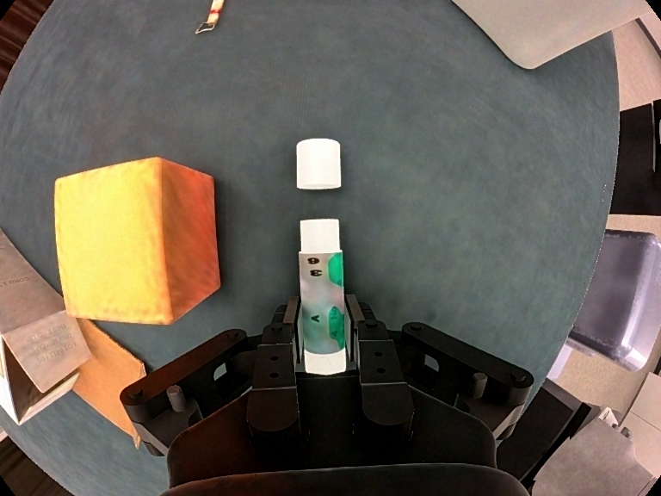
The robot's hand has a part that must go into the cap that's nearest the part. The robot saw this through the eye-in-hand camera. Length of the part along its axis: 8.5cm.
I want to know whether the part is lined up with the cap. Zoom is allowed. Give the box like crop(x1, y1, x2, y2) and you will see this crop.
crop(220, 120, 430, 330)
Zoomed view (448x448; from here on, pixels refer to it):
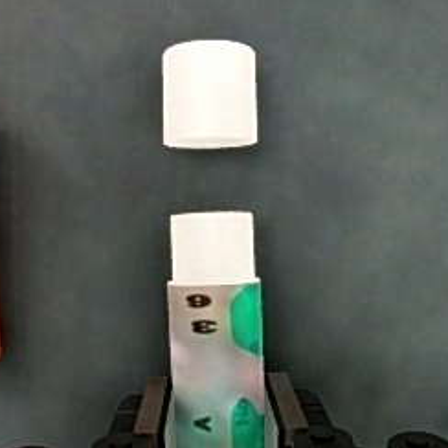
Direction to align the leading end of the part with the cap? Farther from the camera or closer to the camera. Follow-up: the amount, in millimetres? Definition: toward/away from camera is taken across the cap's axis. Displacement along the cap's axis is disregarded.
Hard to tell from this view: somewhere between 11 mm closer and 6 mm farther. A closer look or another angle would help.
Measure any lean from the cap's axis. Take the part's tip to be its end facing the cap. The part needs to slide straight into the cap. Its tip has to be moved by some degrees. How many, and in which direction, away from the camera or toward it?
4 degrees, toward the camera.
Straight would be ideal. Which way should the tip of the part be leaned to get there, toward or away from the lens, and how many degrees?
Toward the lens, 4°
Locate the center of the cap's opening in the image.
(210, 142)
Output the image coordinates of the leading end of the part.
(211, 214)
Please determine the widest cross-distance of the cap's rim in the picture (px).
81 px
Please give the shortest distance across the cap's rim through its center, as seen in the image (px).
10 px
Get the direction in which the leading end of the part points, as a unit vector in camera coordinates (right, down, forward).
[-0.04, -1.00, -0.04]
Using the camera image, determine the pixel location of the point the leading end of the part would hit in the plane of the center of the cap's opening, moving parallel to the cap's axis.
(209, 141)
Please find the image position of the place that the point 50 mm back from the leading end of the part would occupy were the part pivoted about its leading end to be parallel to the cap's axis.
(216, 408)
